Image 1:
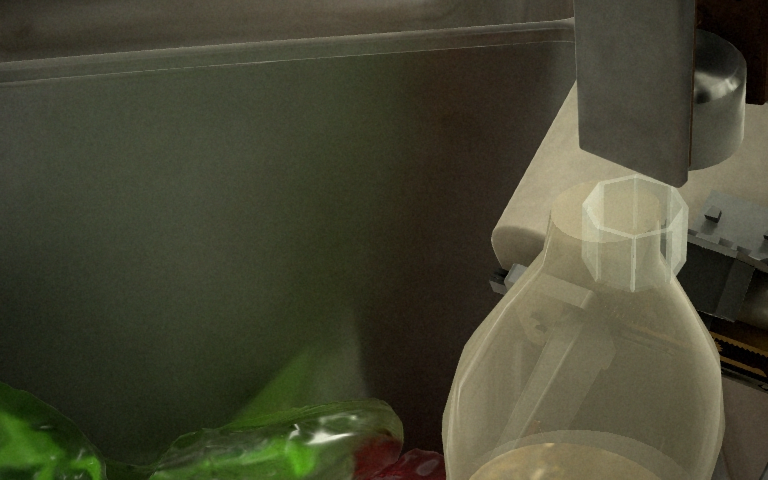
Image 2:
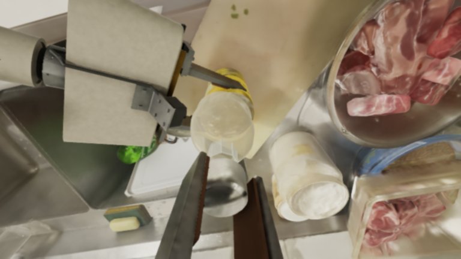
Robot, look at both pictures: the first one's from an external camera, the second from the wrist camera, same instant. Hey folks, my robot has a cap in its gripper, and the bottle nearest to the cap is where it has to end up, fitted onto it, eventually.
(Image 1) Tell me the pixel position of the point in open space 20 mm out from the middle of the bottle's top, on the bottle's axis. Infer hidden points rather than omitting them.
[637, 136]

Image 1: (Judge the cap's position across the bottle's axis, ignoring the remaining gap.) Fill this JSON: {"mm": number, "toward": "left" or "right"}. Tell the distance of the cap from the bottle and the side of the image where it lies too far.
{"mm": 9, "toward": "right"}

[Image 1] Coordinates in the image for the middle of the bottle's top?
[635, 205]

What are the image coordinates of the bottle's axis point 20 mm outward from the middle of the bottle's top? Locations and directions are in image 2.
[221, 183]

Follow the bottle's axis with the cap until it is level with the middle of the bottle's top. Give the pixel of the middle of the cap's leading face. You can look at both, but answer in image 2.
[222, 154]

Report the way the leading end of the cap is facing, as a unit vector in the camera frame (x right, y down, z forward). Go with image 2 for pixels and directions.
[-0.01, -0.51, 0.86]

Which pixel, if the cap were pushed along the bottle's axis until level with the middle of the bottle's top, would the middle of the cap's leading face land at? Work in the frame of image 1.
[674, 209]

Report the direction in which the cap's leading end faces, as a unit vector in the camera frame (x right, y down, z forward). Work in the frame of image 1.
[0.06, 0.78, 0.62]

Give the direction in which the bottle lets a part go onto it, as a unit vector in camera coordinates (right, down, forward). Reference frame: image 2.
[-0.01, -0.50, 0.86]

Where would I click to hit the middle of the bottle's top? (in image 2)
[222, 164]

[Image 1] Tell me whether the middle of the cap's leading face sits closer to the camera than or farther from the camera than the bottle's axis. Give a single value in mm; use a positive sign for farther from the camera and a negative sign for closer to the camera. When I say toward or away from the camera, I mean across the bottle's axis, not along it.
-1

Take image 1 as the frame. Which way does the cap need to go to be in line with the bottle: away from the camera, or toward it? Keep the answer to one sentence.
It needs to go away from the camera.

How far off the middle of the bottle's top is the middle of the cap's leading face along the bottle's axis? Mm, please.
22 mm

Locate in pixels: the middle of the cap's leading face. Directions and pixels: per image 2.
[222, 176]

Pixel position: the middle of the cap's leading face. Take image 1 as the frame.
[677, 132]
